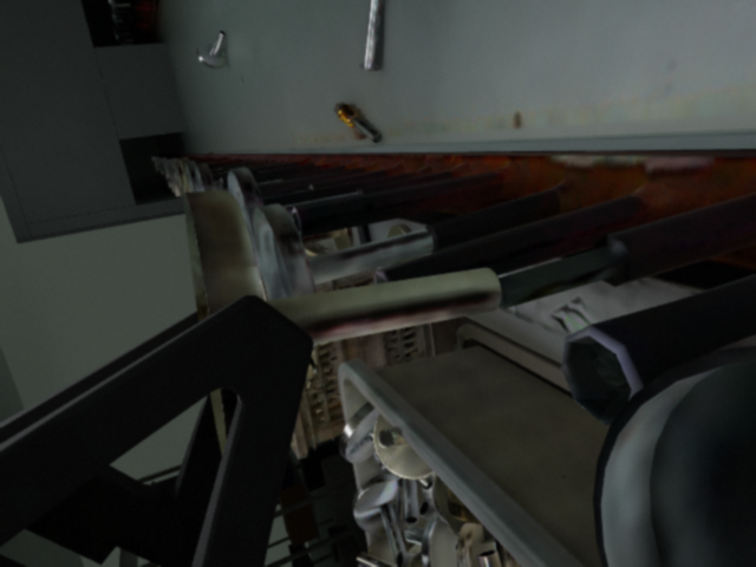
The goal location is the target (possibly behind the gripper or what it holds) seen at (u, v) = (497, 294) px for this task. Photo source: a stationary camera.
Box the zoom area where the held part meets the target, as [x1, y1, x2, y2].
[370, 210, 530, 370]
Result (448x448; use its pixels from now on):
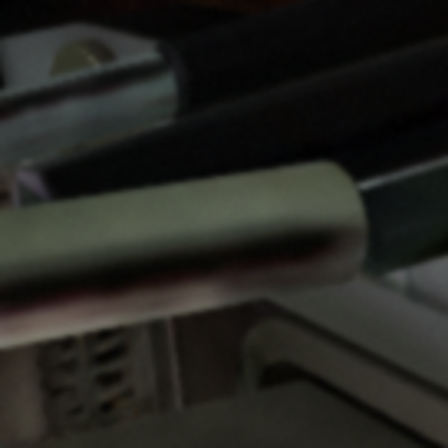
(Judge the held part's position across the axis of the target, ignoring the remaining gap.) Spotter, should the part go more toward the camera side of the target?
Yes
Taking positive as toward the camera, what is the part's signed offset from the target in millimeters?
-2.3 mm
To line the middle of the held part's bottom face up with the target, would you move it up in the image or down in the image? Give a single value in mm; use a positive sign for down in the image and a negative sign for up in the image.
2.1
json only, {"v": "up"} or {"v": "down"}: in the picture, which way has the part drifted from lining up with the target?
{"v": "up"}
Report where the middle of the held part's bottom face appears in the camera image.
[330, 222]
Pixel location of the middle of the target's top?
[356, 236]
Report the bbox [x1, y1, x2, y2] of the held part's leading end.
[296, 161, 367, 283]
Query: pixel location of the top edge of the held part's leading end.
[317, 162]
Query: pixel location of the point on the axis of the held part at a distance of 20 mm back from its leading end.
[154, 252]
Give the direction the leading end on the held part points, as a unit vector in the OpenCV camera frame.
[0.92, -0.14, 0.36]
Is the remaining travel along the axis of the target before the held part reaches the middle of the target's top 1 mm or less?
Yes
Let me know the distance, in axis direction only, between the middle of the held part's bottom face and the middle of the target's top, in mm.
0.9
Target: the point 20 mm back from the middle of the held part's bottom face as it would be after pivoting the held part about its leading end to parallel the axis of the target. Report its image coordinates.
[158, 273]
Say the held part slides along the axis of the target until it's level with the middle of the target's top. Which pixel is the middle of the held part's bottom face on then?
[338, 220]
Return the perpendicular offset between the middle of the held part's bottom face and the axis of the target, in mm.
3.1
